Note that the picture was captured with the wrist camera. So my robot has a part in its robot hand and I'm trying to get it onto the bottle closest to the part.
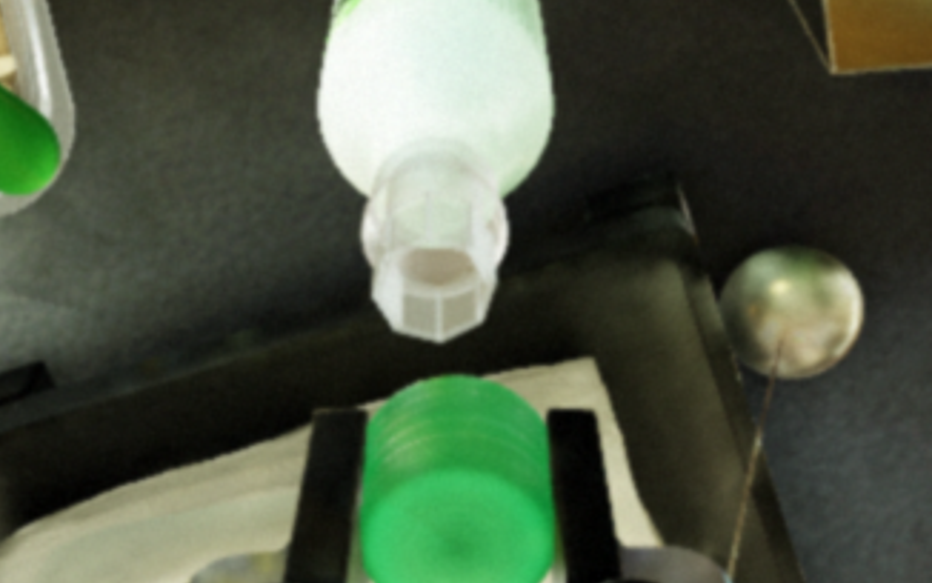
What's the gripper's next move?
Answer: Move the part 3.3 mm left and 5.5 mm to the far side. Then guide it straight on.
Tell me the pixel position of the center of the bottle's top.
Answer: (434, 289)
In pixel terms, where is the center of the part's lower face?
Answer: (457, 448)
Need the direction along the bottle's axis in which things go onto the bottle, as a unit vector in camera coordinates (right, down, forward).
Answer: [0.00, -0.33, 0.95]
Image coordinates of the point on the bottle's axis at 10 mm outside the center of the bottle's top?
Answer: (433, 325)
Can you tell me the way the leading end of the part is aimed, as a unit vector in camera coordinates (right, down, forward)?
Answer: [0.01, -0.33, 0.95]
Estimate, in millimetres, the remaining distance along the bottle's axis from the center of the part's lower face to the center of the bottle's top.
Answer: 45.7 mm
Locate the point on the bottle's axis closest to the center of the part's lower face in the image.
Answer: (432, 482)
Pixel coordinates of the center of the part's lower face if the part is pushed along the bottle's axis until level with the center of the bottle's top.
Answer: (454, 260)
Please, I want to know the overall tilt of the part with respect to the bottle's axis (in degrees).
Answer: 1 degree
